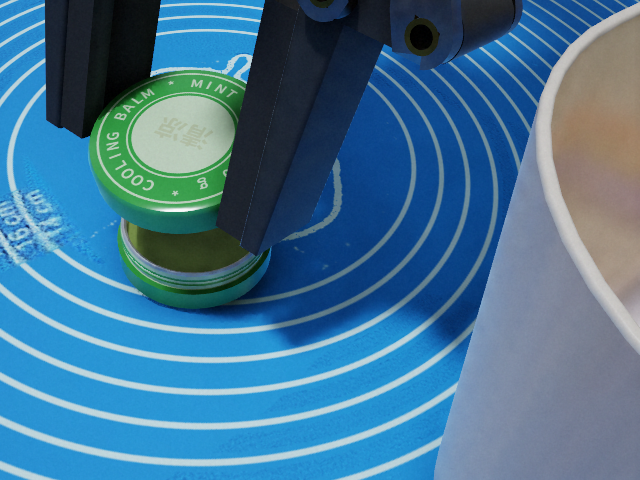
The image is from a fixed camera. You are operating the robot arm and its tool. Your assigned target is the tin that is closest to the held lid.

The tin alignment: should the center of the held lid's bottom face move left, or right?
Right

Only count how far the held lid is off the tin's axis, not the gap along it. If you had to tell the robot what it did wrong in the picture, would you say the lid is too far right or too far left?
I'd say it's too far left.

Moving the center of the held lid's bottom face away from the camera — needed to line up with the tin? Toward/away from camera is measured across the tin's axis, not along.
Yes

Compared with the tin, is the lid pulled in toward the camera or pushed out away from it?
Pulled in

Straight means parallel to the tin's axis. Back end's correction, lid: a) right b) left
a

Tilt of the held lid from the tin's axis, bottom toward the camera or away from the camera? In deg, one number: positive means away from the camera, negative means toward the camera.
7

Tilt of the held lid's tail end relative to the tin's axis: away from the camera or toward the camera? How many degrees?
Toward, 7°

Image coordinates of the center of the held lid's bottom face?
[188, 157]

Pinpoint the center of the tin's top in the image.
[195, 218]

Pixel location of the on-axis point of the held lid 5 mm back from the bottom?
[185, 144]

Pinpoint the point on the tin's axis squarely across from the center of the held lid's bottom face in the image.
[192, 143]

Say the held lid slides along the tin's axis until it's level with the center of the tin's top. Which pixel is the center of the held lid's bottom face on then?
[191, 232]
